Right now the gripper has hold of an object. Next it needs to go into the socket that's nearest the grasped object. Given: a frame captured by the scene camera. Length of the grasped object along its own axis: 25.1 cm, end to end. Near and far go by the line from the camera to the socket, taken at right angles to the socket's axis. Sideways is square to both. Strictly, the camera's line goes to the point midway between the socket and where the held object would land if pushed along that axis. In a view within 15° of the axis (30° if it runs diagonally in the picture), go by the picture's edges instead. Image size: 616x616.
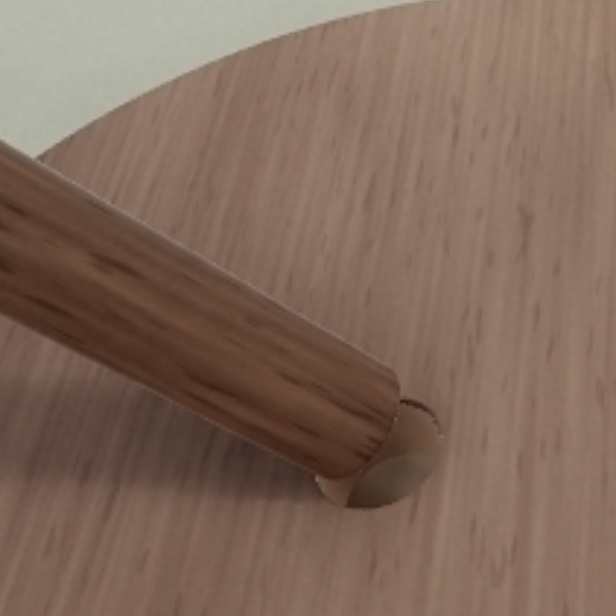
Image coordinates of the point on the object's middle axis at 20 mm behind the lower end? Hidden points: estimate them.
[179, 326]
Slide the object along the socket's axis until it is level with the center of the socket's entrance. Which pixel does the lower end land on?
[377, 455]
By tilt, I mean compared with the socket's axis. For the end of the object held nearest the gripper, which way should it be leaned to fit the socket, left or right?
right
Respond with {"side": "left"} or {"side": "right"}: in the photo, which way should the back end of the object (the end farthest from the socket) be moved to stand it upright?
{"side": "right"}
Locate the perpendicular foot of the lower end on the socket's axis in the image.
[359, 418]
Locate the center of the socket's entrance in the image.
[375, 449]
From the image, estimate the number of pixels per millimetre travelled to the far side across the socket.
8.0
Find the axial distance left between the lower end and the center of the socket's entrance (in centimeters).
0.5 cm
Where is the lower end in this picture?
[361, 424]
